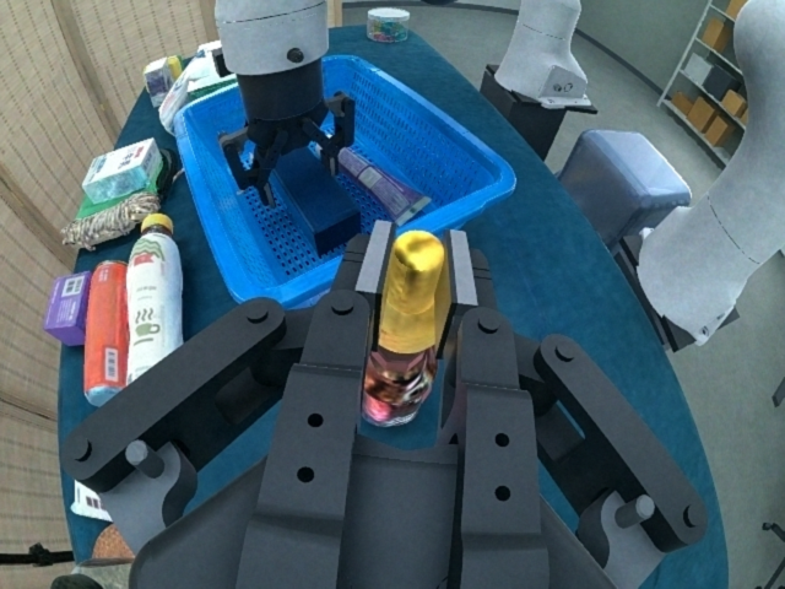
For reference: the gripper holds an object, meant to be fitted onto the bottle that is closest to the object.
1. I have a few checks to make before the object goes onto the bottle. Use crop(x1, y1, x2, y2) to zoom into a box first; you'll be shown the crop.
crop(290, 200, 510, 420)
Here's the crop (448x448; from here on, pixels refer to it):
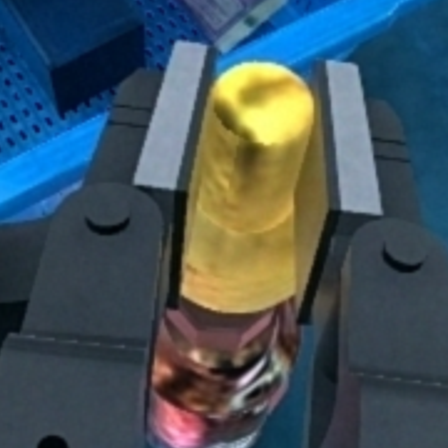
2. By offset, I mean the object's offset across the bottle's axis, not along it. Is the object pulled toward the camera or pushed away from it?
pulled
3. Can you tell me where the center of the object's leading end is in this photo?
[234, 232]
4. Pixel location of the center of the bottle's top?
[222, 281]
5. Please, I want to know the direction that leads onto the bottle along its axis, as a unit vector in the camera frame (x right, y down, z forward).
[-0.06, 0.48, 0.87]
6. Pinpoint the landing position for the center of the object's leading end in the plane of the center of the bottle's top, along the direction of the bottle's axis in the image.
[221, 299]
